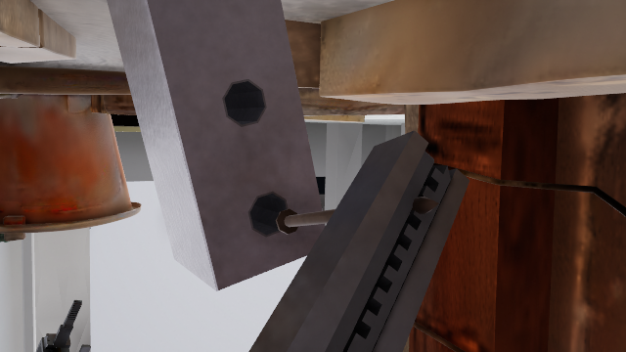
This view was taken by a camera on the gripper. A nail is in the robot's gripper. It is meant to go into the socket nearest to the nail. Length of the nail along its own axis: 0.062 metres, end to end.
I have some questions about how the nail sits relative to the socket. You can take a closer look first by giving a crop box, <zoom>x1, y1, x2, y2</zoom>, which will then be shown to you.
<zoom>200, 160, 340, 300</zoom>
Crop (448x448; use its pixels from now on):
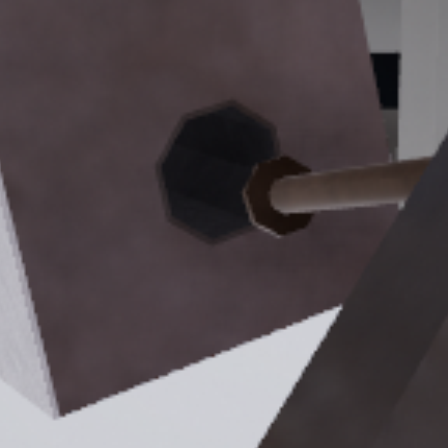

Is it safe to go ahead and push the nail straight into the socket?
No. Tilt the nail's rear end 10 degrees down in the image and 8 degrees away from the camera, pivoting on its leading end. Then guide it straight in.
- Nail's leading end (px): [279, 196]
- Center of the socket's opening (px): [221, 172]
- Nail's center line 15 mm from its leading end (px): [358, 186]
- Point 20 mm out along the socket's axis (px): [332, 209]
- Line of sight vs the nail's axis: 23 degrees
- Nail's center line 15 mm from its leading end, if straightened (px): [371, 227]
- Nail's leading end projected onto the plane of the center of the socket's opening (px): [215, 174]
